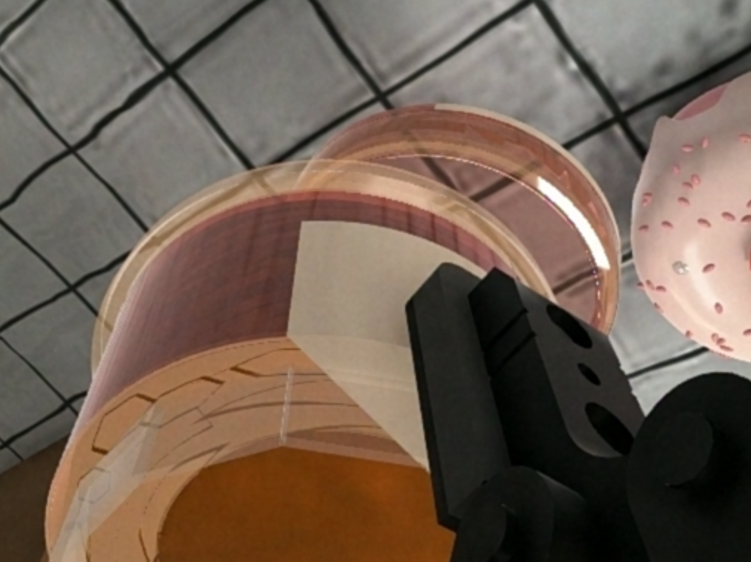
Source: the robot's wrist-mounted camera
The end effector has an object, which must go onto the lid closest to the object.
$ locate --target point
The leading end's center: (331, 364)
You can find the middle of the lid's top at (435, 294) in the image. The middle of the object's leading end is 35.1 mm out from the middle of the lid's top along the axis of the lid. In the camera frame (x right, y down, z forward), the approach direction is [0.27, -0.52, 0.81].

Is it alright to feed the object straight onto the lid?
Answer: Not yet. Swing the object's rear end 11 degrees left and 9 degrees to the far side, pivoting on its leading end. Shift the object 1.50 cm right and 0.45 cm to the far side. Then guide it straight on.
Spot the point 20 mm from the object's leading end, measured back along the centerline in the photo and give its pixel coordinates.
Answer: (326, 439)
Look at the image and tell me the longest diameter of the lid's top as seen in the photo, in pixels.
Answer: 349 px
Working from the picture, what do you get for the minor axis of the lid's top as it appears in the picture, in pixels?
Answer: 272 px
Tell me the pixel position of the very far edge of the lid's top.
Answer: (393, 408)
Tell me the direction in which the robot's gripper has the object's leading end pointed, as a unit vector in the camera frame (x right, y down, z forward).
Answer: [0.04, -0.45, 0.89]
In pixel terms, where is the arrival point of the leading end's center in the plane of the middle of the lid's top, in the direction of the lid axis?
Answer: (374, 255)
